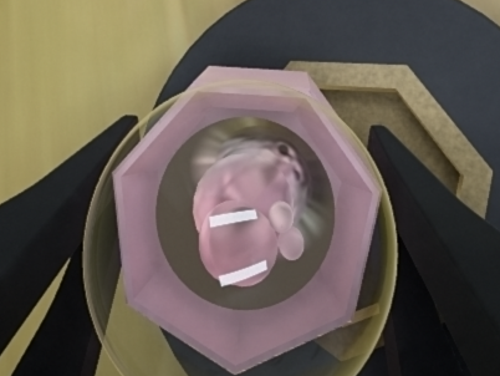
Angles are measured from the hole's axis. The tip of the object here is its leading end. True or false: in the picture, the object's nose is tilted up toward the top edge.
True

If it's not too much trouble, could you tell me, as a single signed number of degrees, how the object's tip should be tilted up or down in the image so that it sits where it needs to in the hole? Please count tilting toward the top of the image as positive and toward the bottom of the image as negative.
-7°

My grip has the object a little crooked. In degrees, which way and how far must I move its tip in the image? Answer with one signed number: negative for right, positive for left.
-14°

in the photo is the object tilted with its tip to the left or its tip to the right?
left

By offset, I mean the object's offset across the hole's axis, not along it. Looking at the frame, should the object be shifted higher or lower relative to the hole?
Lower

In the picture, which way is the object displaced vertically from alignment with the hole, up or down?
Up

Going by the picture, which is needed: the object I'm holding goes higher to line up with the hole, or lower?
lower

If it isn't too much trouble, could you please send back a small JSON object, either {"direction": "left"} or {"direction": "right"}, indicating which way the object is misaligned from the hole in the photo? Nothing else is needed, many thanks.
{"direction": "left"}
